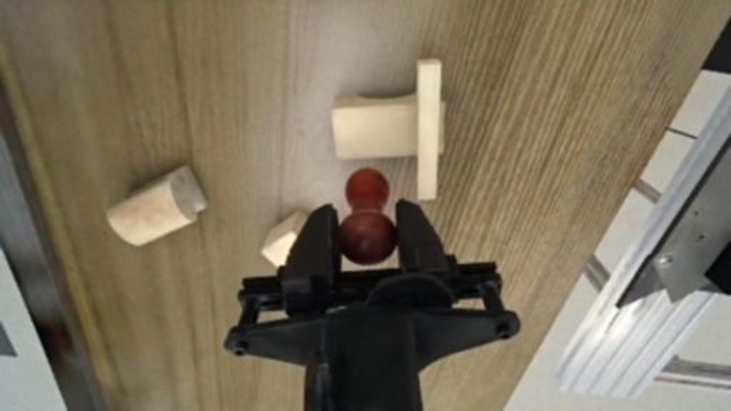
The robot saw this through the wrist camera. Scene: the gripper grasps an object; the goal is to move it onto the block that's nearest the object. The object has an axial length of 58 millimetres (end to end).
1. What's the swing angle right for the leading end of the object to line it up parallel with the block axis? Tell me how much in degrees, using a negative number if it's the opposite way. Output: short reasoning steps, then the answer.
Leading end at (367, 184)
50 mm back along its center line: (367, 241)
If it were straight, that would be at (365, 235)
The difference has a component of 2.3 px right
At about 2.23 px/mm, that's 2.3 / 2.23 = 1.0 mm
Its tail end leans asin(1.0 / 50) = 1° that way, so its leading end points left
=> +1
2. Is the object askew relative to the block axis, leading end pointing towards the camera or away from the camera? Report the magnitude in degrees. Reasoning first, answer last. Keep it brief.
If it were straight, the object would be seen about 27° from end-on
It's seen about 31° from end-on
Its tail end leans 31 - 27 = 4° away from the camera, so its leading end points towards the camera
=> towards, 4°
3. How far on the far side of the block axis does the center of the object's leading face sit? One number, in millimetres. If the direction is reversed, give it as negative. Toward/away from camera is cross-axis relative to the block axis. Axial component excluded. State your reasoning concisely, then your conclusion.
Leading end at (367, 184), block at (374, 133)
Gap along the axis ≈ 9.3 mm
Pushed straight on, it lands at (367, 177)
Its miss has a component of 44.4 px away from the camera
Scale that way ≈ 1.65 px/mm
Offset = 44.4 / 1.65 = 26.9 mm
=> +26.9
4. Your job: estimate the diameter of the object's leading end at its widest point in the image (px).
41 px
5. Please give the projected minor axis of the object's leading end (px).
35 px
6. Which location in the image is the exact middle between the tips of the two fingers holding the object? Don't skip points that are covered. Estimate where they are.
(367, 219)
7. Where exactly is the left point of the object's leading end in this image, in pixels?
(347, 184)
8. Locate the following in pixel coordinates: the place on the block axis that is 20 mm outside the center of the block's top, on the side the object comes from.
(374, 146)
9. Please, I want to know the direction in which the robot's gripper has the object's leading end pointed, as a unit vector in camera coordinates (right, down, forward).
[0.01, -0.56, 0.83]
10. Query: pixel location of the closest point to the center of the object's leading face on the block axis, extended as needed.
(374, 138)
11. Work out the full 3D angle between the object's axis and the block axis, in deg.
4°
